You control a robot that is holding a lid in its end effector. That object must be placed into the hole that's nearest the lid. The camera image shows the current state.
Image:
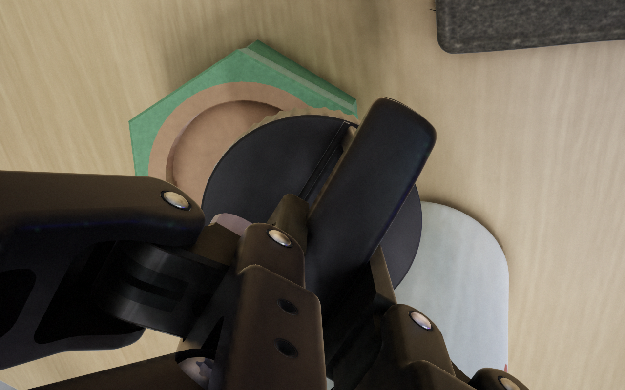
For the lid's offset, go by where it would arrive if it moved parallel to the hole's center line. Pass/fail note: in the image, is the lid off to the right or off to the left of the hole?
Off to the right
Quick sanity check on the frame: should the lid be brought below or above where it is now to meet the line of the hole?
Below
